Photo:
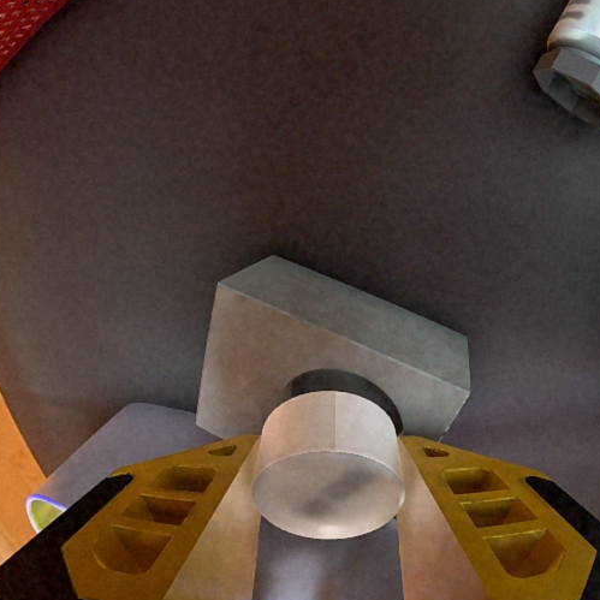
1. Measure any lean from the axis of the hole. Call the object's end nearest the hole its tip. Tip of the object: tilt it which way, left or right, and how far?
17.6° to the right
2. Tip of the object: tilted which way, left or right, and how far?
17.6° to the left
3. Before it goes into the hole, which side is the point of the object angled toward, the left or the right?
It's angled toward the left.
